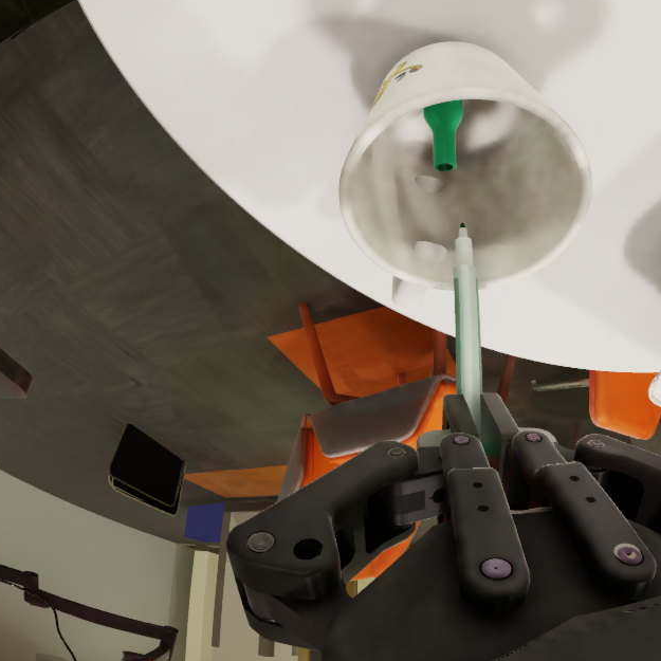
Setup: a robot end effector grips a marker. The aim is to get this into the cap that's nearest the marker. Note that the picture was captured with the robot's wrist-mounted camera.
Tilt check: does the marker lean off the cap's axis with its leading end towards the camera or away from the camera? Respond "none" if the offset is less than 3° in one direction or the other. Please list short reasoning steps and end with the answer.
If it were straight, the marker would be seen about 72° from end-on
It's seen about 63° from end-on
Its tail end leans 72 - 63 = 9° towards the camera, so its leading end points away from the camera
Answer: Away
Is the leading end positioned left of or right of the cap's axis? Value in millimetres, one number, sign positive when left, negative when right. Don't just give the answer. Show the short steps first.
Leading end at (462, 222), cap at (445, 167)
Gap along the axis ≈ 27.0 mm
Pushed straight in, it lands at (460, 166)
Its miss has a component of 15.0 px right
Scale that way ≈ 2.24 px/mm
Offset = 15.0 / 2.24 = 6.7 mm
Answer: -6.7
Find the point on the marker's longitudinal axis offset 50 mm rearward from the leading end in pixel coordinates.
(467, 336)
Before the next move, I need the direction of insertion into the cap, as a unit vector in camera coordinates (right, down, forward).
[-0.01, -1.00, 0.05]
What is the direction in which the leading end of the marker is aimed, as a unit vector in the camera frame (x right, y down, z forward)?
[-0.01, -0.98, 0.21]
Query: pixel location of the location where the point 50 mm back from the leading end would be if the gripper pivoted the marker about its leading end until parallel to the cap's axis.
(465, 339)
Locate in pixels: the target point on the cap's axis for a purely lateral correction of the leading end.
(446, 223)
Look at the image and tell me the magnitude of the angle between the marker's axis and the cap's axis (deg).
9°
